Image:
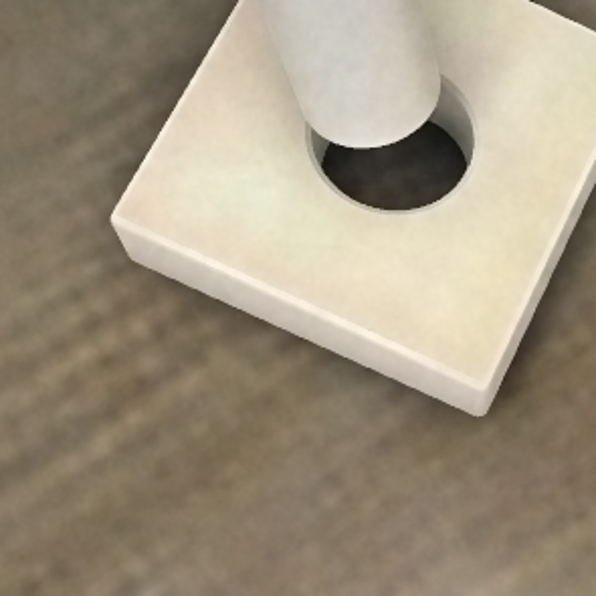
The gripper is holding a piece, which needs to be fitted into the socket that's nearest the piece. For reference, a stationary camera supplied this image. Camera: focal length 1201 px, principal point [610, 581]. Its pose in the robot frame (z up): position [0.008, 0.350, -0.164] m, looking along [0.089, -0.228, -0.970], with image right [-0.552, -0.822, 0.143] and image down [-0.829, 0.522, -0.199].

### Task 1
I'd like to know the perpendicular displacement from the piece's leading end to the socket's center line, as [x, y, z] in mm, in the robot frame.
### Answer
[-2.8, -0.8, 0.0]
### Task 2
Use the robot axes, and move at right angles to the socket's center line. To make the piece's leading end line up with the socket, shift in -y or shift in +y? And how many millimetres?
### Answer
1 mm -y
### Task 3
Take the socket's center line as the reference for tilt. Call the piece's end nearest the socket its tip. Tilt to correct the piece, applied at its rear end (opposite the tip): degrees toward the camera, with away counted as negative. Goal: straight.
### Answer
10°
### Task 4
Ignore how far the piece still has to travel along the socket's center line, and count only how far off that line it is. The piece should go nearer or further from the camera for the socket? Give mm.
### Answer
Nearer, 2 mm.
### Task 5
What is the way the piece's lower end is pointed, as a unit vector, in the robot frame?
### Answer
[-0.23, -0.08, -0.97]
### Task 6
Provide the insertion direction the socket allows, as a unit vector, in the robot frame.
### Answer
[0.00, 0.00, -1.00]
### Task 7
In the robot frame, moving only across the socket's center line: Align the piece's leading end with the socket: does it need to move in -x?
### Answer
yes
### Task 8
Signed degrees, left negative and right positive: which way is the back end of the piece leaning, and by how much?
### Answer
-10°
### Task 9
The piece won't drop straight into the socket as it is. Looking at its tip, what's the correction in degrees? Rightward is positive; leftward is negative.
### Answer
-10°
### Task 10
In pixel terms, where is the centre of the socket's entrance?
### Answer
[393, 135]
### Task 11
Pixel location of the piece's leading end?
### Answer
[371, 92]
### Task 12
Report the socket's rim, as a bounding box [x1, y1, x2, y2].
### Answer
[312, 64, 472, 208]
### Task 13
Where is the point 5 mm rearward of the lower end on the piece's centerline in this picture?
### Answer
[359, 56]
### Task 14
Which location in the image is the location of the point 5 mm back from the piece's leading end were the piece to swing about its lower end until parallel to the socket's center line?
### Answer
[368, 62]
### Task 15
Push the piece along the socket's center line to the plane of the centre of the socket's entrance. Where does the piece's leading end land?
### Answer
[373, 118]
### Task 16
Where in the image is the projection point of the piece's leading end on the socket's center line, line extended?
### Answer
[391, 109]
